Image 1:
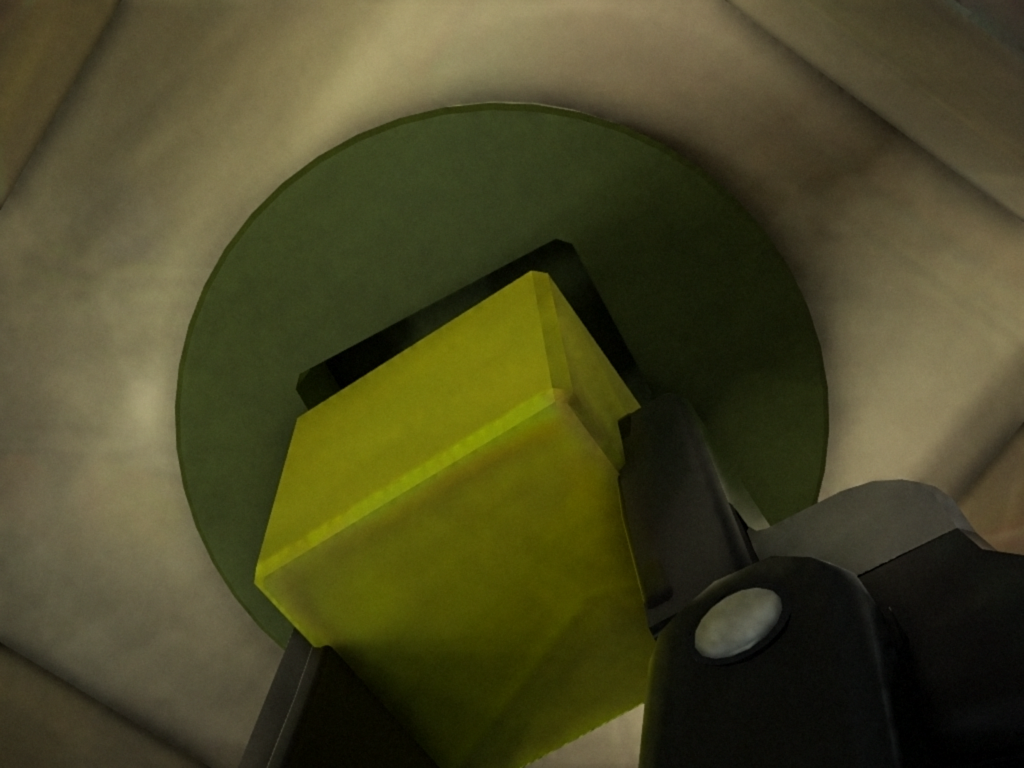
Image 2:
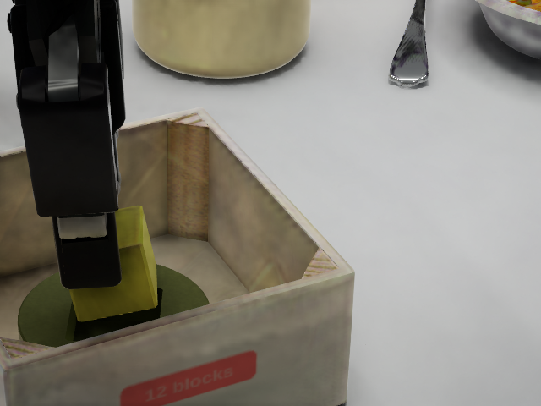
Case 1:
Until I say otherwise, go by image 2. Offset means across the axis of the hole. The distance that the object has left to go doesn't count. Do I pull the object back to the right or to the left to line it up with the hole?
left
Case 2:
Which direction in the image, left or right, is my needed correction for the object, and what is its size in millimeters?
Left, 1 mm
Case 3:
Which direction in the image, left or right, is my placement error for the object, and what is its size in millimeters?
Right, 1 mm
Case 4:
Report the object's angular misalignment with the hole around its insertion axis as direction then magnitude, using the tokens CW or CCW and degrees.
CCW 5.4
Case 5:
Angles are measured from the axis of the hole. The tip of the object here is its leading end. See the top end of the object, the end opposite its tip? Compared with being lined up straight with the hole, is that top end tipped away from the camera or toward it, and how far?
Away from the camera, 3.8 degrees.
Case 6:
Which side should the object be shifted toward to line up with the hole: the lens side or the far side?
the far side
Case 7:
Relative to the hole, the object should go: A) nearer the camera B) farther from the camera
B
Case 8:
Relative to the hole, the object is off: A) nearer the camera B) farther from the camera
A
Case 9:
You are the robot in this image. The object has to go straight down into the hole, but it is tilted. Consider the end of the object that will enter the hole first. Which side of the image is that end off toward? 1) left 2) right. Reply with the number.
2
